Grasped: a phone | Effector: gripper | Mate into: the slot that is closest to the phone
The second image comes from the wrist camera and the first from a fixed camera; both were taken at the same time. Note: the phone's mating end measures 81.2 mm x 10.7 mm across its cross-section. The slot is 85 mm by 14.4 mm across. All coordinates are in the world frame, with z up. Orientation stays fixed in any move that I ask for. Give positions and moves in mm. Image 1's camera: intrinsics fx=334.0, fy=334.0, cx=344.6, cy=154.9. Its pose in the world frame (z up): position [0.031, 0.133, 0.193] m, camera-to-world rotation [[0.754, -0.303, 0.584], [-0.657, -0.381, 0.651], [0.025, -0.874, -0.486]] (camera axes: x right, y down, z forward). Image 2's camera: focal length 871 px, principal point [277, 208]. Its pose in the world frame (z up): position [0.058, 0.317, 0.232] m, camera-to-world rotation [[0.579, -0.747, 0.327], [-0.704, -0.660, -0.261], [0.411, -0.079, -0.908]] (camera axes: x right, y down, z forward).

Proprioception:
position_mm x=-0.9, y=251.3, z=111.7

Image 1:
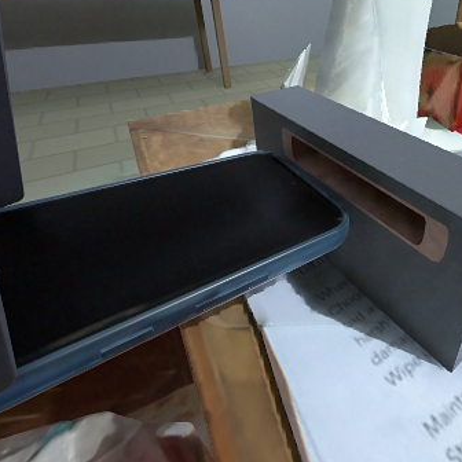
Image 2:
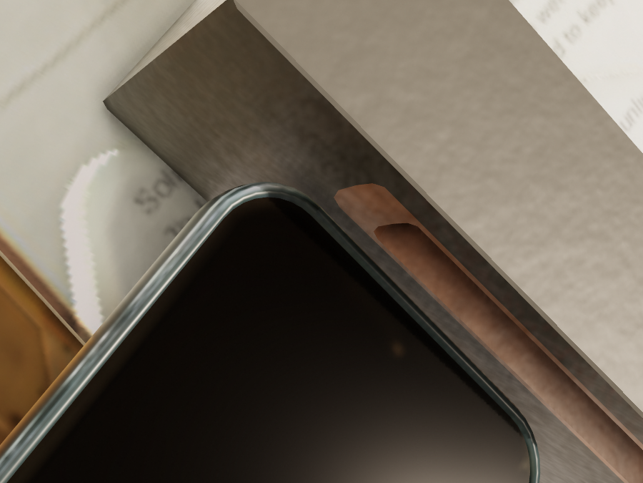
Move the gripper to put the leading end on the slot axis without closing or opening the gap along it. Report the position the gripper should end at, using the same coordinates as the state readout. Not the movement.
x=-0.9, y=227.2, z=124.7
